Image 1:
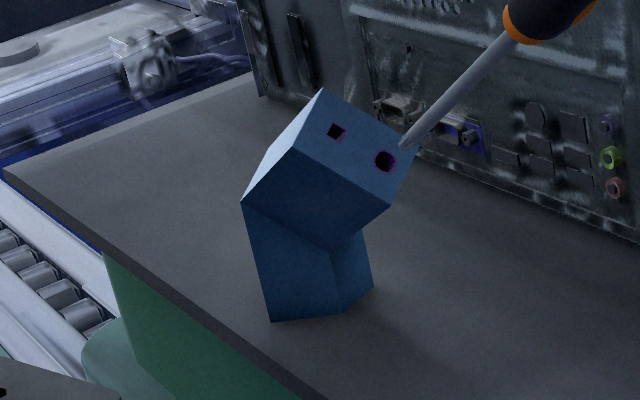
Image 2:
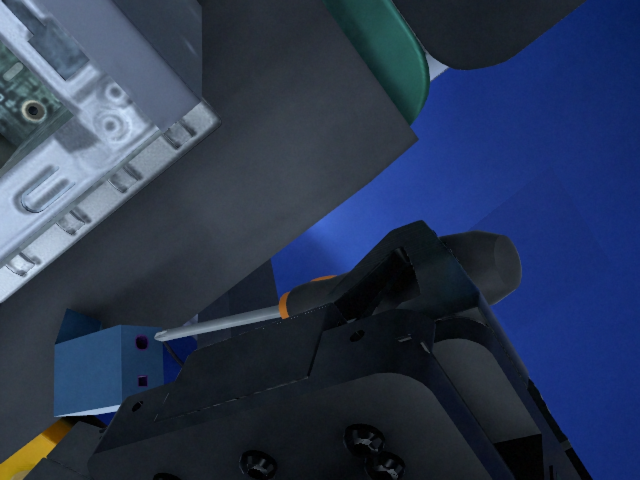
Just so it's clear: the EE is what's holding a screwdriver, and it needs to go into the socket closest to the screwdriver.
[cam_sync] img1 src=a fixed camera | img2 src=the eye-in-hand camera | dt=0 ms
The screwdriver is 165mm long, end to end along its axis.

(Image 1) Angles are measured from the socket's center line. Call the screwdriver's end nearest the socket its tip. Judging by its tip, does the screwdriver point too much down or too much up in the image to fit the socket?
down

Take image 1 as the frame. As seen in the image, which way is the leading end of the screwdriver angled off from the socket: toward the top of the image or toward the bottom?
bottom

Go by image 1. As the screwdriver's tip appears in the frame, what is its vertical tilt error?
Tip tilted down

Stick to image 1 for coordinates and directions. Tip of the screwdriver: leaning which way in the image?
Right

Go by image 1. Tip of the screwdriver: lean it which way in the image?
Left

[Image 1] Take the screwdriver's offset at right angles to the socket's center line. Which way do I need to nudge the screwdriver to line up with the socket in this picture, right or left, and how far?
Left, 1 mm
